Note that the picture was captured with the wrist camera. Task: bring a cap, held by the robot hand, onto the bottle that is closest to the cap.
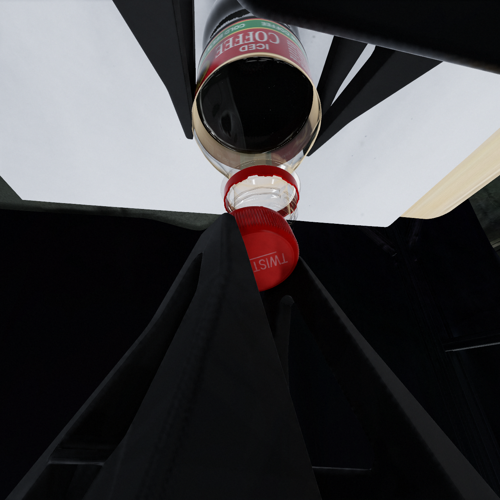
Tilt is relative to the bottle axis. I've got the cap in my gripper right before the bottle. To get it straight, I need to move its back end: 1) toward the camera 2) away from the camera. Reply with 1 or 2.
2
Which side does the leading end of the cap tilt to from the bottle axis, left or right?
left
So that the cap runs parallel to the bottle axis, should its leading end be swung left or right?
right
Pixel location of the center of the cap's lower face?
[250, 241]
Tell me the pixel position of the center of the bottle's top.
[262, 225]
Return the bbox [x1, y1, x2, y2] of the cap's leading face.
[209, 205, 290, 271]
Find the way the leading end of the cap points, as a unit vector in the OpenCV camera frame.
[-0.16, -0.61, 0.78]
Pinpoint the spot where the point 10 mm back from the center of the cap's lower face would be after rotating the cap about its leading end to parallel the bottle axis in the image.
[251, 266]
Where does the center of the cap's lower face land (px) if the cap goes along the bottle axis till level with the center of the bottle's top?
[250, 226]
